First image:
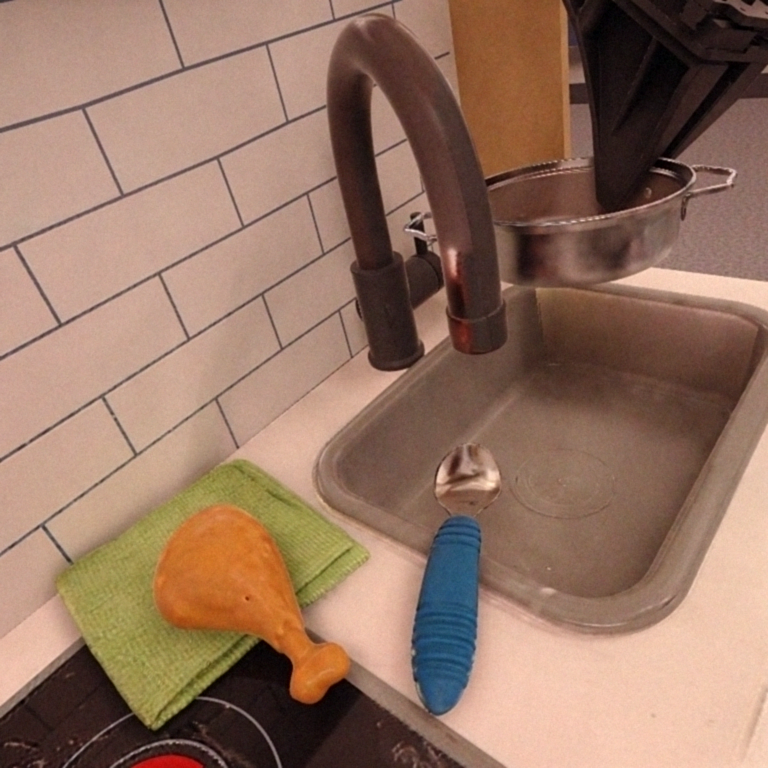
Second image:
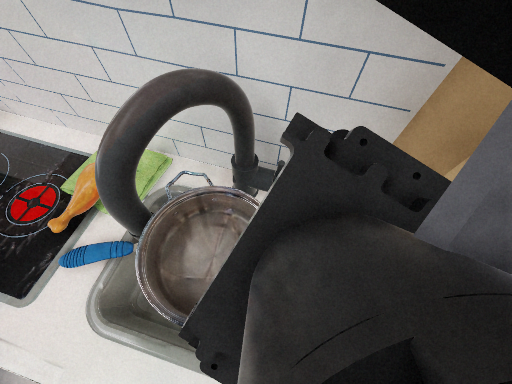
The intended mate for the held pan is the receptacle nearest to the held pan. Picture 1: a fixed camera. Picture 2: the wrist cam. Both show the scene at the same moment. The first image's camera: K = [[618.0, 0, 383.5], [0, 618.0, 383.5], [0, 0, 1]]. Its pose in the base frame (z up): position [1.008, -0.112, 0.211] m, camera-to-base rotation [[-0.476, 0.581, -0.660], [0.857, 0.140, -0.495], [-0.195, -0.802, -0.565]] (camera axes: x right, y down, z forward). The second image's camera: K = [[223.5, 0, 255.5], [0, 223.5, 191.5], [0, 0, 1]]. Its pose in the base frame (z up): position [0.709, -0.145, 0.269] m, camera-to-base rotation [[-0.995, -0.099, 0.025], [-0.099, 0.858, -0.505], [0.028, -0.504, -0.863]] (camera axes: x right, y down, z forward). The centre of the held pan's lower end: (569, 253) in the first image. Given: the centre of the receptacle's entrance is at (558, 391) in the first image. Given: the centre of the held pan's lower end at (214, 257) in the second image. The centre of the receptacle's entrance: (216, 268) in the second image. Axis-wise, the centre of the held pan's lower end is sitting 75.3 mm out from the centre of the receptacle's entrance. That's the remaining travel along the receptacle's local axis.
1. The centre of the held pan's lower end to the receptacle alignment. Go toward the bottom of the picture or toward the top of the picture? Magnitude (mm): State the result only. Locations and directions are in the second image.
6.3 mm up
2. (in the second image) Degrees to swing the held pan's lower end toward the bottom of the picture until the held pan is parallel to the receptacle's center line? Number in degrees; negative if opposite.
-1
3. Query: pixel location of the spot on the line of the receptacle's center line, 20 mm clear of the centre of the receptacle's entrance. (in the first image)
(557, 360)
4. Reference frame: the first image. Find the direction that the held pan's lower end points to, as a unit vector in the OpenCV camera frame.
[0.18, 0.85, 0.50]
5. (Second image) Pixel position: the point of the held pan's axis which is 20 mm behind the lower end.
(213, 250)
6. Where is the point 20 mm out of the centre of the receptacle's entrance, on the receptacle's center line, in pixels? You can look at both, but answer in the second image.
(214, 264)
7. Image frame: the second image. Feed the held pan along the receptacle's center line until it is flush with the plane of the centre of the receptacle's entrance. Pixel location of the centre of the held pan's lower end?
(223, 274)
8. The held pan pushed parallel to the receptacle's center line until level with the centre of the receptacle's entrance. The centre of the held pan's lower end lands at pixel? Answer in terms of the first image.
(573, 383)
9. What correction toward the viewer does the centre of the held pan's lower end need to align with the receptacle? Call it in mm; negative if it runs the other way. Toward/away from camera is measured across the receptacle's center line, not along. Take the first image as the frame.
6.8
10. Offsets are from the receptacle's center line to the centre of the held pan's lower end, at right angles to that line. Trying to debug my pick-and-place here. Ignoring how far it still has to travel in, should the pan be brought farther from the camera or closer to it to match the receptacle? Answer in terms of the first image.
Closer
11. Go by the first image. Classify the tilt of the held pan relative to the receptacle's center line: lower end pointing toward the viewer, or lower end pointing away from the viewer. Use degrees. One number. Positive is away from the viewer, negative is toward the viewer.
-5
